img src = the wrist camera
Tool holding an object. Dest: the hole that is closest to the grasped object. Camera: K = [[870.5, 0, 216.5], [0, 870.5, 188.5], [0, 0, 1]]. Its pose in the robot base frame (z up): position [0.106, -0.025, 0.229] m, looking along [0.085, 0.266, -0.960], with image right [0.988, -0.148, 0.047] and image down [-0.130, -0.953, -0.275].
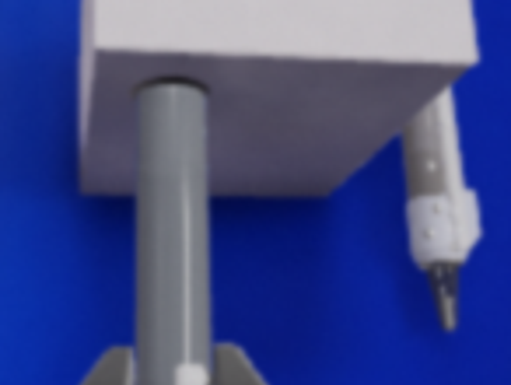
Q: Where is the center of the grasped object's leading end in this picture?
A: (170, 96)

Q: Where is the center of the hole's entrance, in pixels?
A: (169, 92)

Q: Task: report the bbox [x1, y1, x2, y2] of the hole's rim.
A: [129, 77, 209, 107]

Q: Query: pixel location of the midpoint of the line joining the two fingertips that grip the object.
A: (174, 381)

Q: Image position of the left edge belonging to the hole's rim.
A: (129, 93)

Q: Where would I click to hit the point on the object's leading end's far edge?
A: (171, 108)

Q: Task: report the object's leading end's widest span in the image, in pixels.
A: 69 px

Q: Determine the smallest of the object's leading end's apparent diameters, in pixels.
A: 25 px

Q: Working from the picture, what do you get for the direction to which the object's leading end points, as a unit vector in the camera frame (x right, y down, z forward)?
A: [-0.03, -0.97, 0.26]

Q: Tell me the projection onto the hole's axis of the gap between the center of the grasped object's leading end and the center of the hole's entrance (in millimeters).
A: 1.6 mm

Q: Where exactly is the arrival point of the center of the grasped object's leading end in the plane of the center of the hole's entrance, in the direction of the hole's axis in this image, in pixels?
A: (170, 86)

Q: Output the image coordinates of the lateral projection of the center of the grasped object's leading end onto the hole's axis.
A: (170, 102)

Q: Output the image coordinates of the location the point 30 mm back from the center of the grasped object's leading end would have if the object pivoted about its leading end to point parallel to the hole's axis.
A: (175, 304)

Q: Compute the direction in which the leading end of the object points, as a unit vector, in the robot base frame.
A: [0.12, 0.99, 0.02]

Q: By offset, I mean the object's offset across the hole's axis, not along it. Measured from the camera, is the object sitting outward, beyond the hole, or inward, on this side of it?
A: Inward

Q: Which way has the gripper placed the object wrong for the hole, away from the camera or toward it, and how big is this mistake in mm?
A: Toward the camera, 2.5 mm.

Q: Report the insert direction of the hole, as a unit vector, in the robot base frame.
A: [0.11, 0.99, 0.00]

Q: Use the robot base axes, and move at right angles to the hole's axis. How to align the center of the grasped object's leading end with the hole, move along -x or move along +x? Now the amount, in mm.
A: -x, 0.1 mm
